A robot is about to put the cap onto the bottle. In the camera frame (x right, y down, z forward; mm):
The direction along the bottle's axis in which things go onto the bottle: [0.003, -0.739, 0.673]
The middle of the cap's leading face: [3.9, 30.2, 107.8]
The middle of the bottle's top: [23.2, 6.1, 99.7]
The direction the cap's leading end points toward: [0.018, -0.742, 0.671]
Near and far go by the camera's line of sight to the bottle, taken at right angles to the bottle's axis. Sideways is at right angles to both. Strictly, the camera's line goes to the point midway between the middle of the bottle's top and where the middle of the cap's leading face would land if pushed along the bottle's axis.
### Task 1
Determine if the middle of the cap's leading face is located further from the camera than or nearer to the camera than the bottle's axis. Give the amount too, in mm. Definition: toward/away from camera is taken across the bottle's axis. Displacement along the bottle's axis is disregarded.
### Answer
Further, 19 mm
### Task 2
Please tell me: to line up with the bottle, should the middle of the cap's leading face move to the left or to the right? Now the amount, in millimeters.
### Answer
Right, 22 mm
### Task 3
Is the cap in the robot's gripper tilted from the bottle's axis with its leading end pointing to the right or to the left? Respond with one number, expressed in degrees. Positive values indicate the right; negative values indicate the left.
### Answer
+1
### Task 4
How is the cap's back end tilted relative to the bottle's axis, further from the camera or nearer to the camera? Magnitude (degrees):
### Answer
0°
